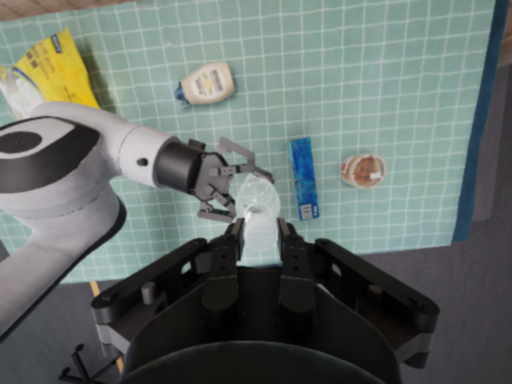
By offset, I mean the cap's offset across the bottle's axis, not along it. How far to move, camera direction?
2.1 mm toward the camera.

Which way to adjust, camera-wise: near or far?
Near.

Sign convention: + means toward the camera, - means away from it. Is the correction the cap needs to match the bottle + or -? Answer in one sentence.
The correction is +.

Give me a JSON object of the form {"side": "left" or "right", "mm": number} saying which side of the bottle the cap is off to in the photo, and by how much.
{"side": "right", "mm": 2.5}

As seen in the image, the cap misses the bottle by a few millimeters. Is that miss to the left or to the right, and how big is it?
To the right, 2.5 mm
